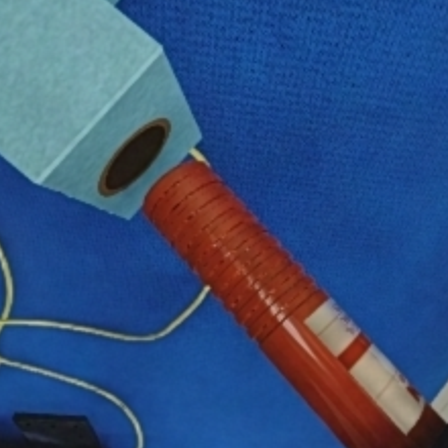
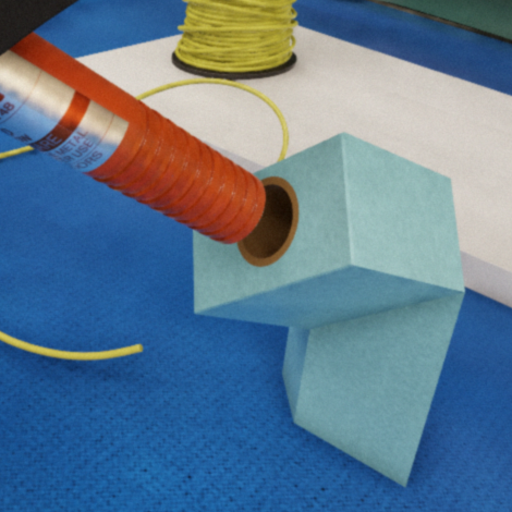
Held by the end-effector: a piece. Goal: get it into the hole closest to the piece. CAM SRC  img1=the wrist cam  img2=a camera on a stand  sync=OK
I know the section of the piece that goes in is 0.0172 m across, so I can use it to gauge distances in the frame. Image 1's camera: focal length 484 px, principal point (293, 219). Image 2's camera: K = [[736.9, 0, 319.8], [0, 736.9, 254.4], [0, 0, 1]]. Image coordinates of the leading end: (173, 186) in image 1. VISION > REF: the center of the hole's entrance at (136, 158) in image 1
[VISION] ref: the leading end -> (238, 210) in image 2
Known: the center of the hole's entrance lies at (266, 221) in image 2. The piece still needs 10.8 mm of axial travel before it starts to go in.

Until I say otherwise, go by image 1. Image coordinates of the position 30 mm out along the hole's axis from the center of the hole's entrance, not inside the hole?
(243, 246)

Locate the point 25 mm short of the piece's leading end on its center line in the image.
(251, 273)

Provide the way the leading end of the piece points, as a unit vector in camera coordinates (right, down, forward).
[-0.67, -0.72, 0.18]

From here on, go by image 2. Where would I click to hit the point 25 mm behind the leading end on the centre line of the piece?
(155, 162)

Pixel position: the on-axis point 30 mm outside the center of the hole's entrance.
(159, 192)

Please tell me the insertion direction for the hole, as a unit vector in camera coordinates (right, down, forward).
[0.68, 0.17, 0.72]

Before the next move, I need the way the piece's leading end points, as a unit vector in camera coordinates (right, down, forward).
[0.57, 0.33, 0.75]

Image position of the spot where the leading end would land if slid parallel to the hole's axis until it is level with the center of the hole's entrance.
(273, 219)

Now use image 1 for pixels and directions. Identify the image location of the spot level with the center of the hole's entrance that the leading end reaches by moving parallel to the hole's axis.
(134, 154)

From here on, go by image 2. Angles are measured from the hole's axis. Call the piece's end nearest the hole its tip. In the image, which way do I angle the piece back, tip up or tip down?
Tip up

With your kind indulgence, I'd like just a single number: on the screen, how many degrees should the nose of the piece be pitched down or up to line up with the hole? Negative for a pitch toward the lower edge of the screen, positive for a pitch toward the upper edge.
+11°

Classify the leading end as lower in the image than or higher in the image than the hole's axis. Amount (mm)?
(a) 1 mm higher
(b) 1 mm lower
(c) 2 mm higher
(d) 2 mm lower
a

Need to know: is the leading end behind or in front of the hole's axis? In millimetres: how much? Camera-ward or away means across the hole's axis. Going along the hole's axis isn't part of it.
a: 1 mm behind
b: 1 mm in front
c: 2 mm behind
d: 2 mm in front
d

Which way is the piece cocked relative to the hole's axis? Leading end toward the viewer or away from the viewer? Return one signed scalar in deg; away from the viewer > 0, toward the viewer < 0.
+4

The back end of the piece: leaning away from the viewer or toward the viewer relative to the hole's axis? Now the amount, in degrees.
4° toward

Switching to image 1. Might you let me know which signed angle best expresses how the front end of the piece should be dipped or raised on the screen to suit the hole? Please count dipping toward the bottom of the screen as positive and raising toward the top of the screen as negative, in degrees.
+8°

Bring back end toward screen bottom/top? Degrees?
Toward screen top, 8°
